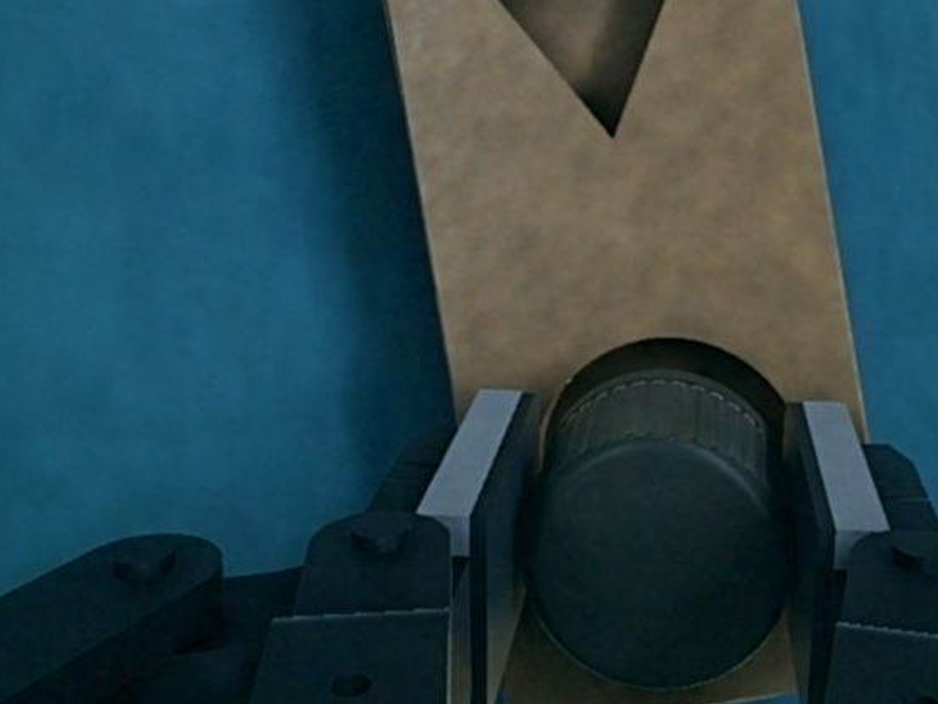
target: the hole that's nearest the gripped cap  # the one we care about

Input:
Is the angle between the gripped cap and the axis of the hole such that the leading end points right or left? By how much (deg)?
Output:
0.7° right
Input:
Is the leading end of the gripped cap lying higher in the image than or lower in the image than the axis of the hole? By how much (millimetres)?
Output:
0 mm
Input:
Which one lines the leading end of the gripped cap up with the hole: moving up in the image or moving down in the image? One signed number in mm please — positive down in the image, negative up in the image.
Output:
0
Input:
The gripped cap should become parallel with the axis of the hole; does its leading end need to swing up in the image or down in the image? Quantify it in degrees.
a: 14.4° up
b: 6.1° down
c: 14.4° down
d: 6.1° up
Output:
c
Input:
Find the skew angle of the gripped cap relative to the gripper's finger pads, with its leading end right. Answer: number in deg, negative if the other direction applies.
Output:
0.9
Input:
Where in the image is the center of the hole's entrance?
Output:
(669, 482)
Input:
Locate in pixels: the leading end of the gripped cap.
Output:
(664, 489)
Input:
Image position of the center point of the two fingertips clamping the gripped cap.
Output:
(658, 493)
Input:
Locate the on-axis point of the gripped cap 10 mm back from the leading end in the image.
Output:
(660, 528)
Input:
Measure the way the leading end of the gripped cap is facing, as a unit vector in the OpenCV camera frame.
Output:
[0.02, -0.27, 0.96]
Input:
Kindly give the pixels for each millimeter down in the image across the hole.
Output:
8.0
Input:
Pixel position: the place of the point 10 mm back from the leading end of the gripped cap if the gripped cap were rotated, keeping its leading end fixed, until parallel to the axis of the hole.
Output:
(661, 507)
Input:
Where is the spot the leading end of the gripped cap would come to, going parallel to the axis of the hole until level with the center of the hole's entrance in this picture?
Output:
(665, 480)
